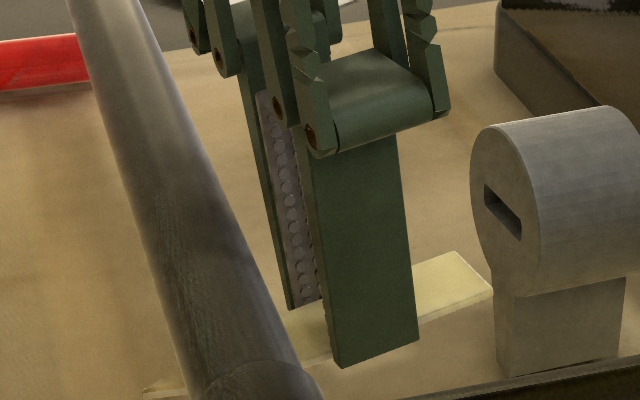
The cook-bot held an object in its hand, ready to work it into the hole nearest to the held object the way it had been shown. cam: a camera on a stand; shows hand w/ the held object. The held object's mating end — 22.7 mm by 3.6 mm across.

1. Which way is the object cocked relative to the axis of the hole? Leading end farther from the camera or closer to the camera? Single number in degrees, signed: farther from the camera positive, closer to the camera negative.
+3
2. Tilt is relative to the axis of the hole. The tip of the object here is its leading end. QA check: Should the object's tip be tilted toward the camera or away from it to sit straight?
The tip should be tilted 3° toward the camera.
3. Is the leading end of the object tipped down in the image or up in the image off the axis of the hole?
up
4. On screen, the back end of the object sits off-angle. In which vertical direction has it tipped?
Down
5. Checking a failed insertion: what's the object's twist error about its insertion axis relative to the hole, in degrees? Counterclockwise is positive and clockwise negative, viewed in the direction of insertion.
-4°
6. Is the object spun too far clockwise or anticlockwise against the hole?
clockwise
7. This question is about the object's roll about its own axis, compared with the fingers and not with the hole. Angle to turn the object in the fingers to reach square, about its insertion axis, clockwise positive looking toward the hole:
-5°
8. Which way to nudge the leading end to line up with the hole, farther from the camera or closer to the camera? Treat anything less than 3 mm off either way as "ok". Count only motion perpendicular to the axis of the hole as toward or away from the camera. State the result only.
closer
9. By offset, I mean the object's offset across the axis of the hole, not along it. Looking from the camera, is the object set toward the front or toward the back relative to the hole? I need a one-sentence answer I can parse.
It is set toward the back.
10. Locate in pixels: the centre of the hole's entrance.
[502, 212]
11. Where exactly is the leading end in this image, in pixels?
[474, 272]
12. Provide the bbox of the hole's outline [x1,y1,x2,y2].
[483, 181, 521, 243]
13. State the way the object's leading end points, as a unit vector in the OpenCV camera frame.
[0.90, -0.31, 0.30]
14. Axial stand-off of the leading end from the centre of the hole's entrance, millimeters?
8.5 mm
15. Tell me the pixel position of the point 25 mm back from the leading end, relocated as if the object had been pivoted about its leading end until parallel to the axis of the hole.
[390, 289]
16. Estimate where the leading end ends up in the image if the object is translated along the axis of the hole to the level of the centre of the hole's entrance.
[502, 266]
